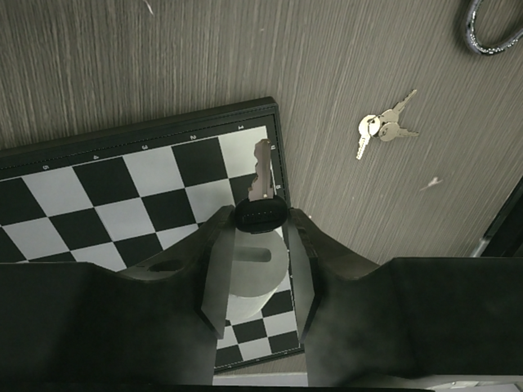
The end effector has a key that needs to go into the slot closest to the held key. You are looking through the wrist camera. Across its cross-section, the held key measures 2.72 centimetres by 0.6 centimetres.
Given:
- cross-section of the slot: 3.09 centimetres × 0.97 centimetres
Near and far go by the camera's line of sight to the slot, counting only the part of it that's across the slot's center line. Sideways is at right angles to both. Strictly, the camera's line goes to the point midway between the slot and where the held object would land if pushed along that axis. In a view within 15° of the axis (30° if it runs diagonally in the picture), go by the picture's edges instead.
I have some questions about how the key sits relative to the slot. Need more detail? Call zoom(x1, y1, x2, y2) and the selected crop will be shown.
zoom(190, 130, 370, 310)
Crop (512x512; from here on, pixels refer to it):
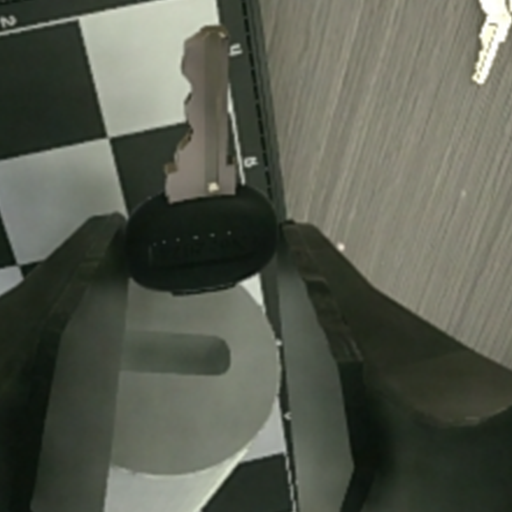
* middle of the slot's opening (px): (160, 352)
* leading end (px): (200, 281)
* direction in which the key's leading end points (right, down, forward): [0.00, 0.59, 0.81]
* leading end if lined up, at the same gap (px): (191, 282)
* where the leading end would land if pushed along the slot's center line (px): (169, 351)
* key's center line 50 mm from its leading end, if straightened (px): (280, 106)
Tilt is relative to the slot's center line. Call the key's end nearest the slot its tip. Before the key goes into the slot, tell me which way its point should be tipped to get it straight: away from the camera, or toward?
Toward
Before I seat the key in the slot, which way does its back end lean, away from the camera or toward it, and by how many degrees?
Toward the camera, by 5.2 degrees.
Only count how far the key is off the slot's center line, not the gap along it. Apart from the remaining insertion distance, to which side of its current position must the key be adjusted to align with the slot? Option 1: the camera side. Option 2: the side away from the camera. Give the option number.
1
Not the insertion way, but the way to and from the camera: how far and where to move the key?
1 mm closer to the camera
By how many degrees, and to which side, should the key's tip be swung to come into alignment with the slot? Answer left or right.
11.9 degrees, left
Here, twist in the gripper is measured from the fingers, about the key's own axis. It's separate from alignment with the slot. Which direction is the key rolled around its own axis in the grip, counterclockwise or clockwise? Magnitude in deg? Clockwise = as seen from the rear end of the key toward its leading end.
counterclockwise, 9.4°
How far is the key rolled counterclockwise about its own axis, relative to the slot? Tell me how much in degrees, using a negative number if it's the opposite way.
6.6
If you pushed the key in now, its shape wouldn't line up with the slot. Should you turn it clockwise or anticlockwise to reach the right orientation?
Turn it clockwise.
